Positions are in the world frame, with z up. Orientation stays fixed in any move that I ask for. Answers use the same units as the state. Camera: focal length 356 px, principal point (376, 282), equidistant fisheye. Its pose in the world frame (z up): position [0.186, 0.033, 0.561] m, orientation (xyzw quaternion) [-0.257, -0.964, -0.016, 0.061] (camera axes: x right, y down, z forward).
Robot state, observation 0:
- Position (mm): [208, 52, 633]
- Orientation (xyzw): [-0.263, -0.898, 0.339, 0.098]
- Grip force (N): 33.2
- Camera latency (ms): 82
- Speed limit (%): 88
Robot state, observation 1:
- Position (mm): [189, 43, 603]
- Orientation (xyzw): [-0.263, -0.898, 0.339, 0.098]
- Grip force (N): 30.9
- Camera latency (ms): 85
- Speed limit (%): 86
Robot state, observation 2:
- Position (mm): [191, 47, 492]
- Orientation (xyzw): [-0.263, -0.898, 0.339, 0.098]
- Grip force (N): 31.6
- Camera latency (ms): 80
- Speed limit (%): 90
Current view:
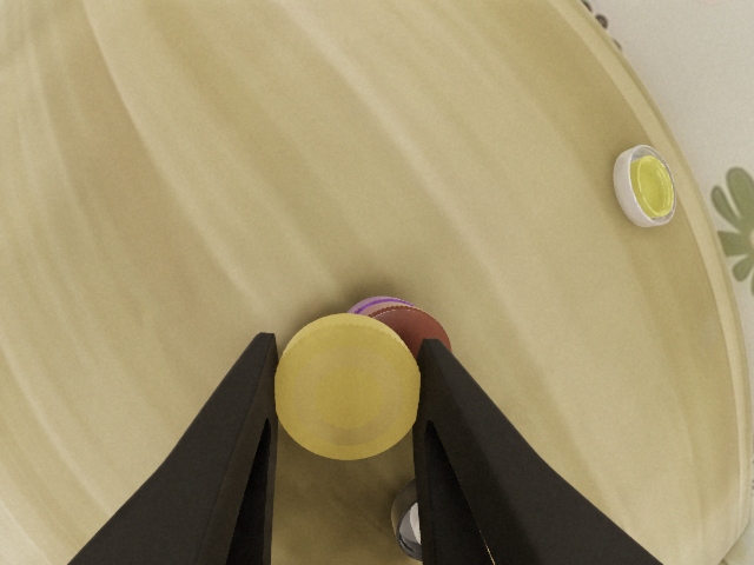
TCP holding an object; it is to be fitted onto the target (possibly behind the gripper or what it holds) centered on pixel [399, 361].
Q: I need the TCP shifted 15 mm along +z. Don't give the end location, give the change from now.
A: [0, 0, 15]
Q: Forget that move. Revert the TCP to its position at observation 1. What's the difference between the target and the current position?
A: [-2, -4, 111]
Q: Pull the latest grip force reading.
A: 31.6 N
